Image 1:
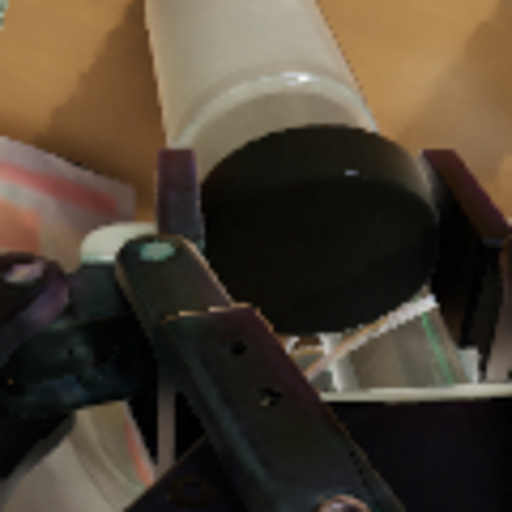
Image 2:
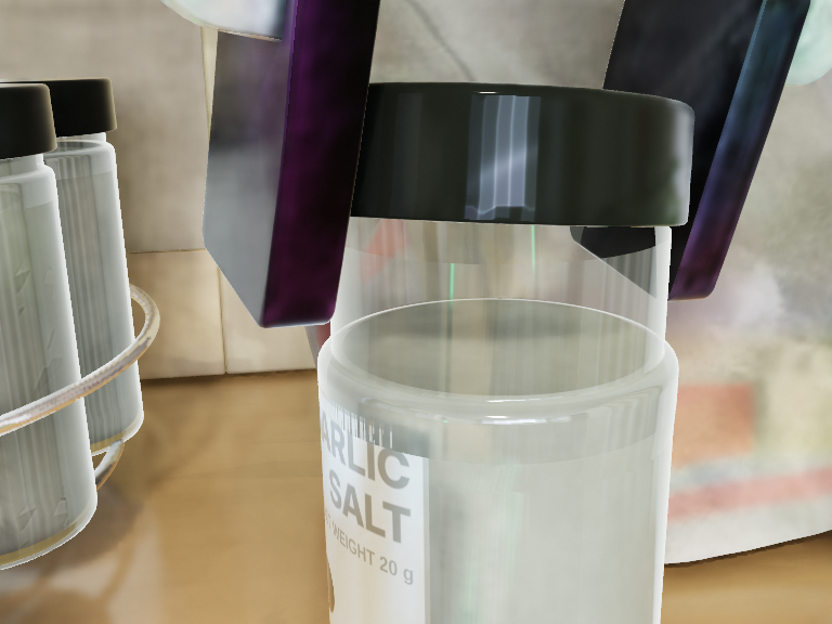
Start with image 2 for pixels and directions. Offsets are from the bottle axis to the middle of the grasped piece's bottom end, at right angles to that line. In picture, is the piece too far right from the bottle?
No
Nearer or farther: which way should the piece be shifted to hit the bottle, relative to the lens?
Farther
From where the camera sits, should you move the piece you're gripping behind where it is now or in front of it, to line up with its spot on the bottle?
Behind
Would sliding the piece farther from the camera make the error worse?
No
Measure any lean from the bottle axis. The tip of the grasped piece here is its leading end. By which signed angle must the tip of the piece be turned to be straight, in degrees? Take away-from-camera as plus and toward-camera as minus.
+8°
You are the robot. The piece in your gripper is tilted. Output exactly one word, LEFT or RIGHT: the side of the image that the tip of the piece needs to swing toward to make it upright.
RIGHT
